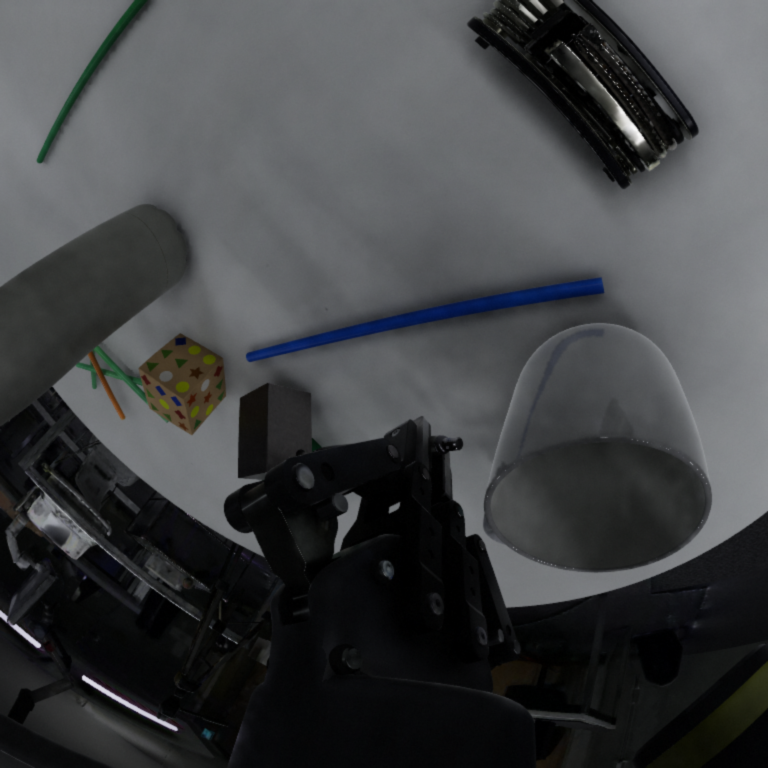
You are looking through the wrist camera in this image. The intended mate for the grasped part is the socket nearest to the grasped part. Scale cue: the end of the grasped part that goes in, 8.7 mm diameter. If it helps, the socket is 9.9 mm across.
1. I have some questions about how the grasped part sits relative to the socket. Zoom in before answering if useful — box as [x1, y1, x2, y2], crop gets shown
[250, 400, 350, 500]
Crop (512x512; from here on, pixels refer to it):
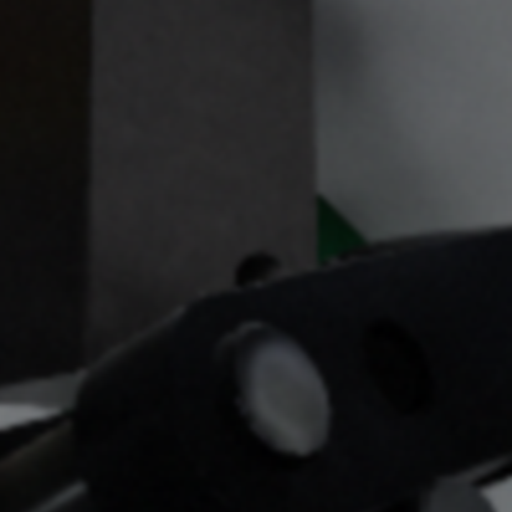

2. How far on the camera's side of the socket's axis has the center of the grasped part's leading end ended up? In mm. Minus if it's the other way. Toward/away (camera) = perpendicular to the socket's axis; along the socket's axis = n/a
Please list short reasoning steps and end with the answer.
Leading end at [329, 270], socket at [263, 287]
Gap along the axis ≈ 12.9 mm
Pushed straight in, it lands at [274, 283]
Its miss has a component of 11.4 px away from the camera
Scale that way ≈ 5.67 px/mm
Offset = 11.4 / 5.67 = 2.0 mm
So: -2.0
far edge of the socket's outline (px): [290, 281]
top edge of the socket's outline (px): [255, 253]
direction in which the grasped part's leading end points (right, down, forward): [-0.59, 0.17, 0.79]
